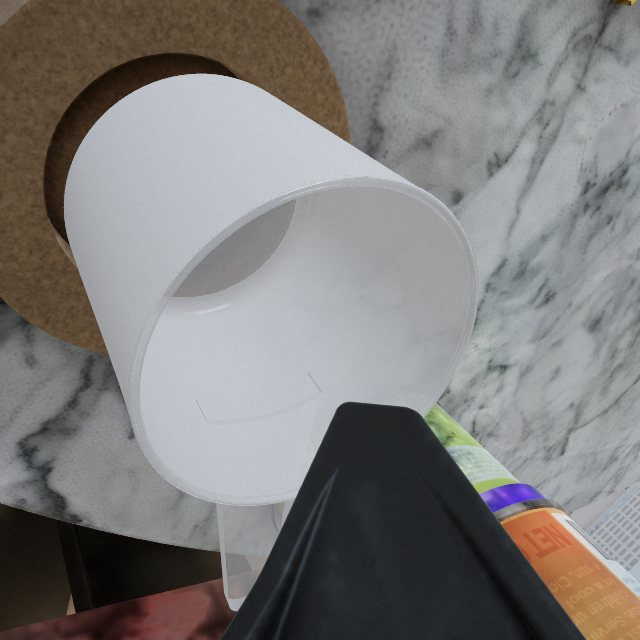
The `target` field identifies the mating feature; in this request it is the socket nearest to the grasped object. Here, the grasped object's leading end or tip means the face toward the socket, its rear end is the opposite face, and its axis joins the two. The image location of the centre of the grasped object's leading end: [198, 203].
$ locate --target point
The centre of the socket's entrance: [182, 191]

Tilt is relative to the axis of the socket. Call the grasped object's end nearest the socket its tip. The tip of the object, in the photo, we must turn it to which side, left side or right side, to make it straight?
left
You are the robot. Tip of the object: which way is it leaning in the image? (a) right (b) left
a
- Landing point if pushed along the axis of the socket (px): [173, 177]
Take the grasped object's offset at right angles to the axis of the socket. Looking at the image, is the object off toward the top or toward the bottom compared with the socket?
It's off toward the top of the image.
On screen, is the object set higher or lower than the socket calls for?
higher
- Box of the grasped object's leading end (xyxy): [64, 74, 309, 308]
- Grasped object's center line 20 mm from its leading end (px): [239, 256]
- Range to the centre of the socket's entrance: 12.2 cm
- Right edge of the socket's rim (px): [296, 169]
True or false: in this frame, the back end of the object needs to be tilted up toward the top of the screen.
True
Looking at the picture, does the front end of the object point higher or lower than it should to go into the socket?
higher
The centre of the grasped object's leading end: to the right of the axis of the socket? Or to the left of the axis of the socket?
Left
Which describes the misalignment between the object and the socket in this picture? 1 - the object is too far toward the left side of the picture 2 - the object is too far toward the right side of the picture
1
